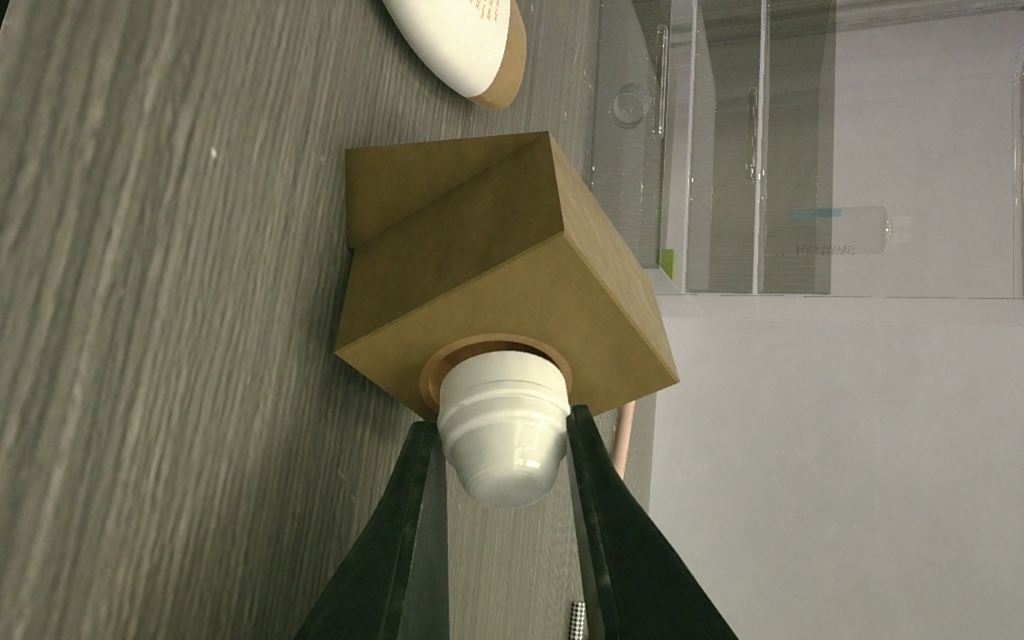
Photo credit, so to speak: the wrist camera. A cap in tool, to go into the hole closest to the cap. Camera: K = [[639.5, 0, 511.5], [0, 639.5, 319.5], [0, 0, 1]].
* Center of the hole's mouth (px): (496,385)
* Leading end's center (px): (503,391)
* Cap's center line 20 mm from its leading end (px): (506,455)
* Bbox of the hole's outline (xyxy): [429, 340, 562, 424]
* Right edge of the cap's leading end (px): (565,388)
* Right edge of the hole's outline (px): (562,383)
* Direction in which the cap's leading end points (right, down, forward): [-0.06, -0.73, 0.69]
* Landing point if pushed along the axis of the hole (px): (502,380)
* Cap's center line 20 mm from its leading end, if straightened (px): (505,455)
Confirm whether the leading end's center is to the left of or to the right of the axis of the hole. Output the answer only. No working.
Right
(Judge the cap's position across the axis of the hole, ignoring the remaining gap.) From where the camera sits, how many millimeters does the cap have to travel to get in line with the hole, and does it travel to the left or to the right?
1.8 mm, to the left
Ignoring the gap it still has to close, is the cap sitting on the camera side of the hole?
Yes
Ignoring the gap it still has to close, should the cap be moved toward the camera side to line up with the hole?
No
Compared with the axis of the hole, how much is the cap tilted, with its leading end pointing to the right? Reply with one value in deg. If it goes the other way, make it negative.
-1
